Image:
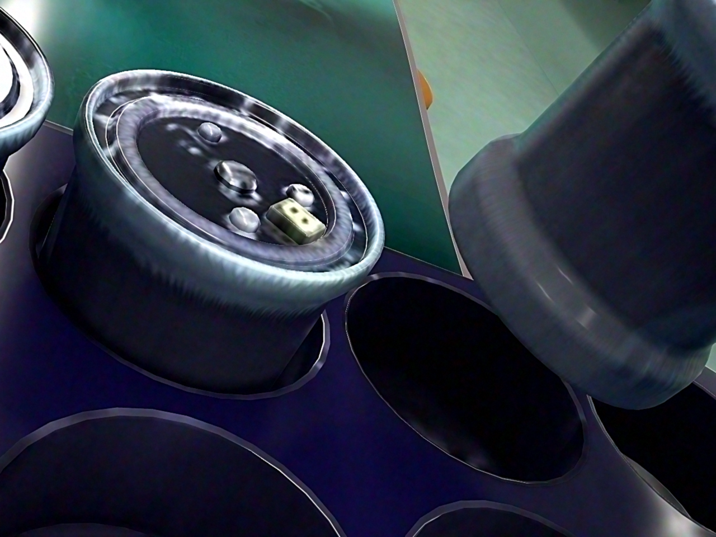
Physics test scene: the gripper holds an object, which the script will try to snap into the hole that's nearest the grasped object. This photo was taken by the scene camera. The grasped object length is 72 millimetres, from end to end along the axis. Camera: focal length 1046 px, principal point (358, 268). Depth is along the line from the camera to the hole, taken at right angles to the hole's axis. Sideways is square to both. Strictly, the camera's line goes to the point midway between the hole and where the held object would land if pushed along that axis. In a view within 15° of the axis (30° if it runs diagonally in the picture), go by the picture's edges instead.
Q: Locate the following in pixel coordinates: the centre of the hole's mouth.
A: (467, 371)
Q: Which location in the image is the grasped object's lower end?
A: (562, 281)
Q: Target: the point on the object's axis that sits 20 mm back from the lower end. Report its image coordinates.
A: (625, 228)
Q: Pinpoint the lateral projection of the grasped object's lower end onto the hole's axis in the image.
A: (557, 252)
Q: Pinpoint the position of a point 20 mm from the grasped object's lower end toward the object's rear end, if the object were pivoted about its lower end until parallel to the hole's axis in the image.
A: (613, 216)
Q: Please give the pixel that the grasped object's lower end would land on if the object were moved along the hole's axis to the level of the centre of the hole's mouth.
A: (468, 402)
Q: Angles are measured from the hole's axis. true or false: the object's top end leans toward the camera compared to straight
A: true
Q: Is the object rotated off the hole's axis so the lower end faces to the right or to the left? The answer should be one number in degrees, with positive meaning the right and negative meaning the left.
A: -11
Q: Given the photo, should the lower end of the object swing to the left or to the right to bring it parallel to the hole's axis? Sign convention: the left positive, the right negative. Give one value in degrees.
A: -11
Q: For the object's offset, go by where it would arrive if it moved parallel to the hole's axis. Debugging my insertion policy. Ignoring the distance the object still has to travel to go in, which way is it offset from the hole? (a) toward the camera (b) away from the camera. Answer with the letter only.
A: a
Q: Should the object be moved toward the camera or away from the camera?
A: away from the camera
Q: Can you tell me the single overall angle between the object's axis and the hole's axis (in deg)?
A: 11
